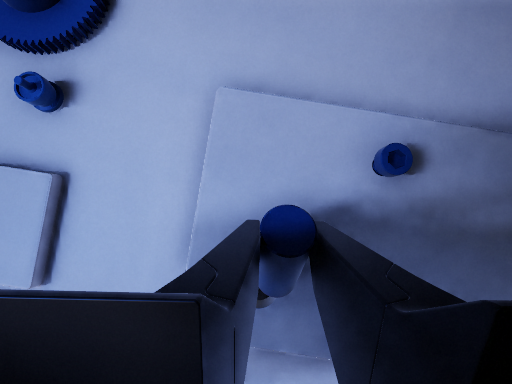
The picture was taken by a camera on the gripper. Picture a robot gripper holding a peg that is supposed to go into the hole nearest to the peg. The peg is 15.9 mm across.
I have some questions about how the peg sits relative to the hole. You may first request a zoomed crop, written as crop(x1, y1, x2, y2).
crop(180, 164, 400, 384)
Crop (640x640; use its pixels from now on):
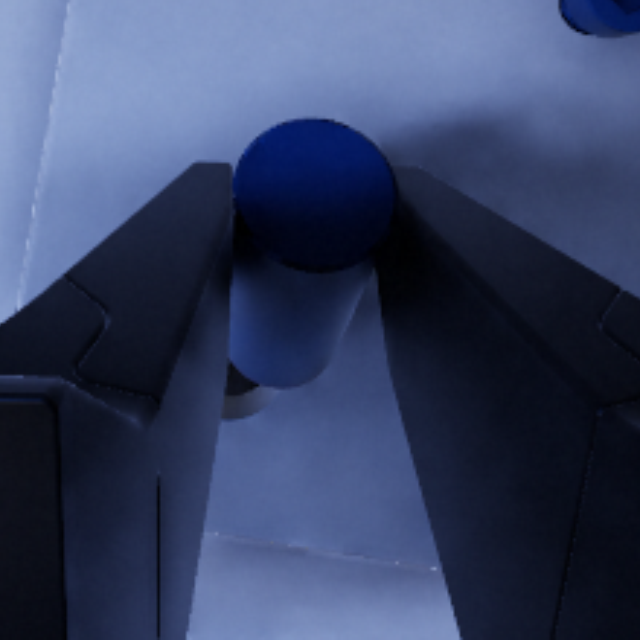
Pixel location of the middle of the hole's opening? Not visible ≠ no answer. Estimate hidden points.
(228, 359)
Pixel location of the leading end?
(279, 330)
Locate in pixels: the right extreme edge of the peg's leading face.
(337, 330)
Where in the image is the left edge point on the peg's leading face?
(221, 330)
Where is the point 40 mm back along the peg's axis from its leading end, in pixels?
(306, 225)
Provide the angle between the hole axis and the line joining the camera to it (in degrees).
11°
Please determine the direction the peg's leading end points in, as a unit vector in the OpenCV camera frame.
[-0.02, 0.48, 0.88]
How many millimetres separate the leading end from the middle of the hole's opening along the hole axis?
Can't tell exactly from nearly end-on: about 0 to 11 mm. A side view would settle it.
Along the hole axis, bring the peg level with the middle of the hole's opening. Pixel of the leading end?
(276, 322)
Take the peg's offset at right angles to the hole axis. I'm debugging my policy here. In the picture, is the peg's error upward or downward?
Upward
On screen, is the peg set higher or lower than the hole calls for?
higher
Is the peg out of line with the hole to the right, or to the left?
right
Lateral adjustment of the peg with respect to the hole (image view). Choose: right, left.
Left
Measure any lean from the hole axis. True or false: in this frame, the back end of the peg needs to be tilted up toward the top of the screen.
False
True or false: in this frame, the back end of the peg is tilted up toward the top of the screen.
True
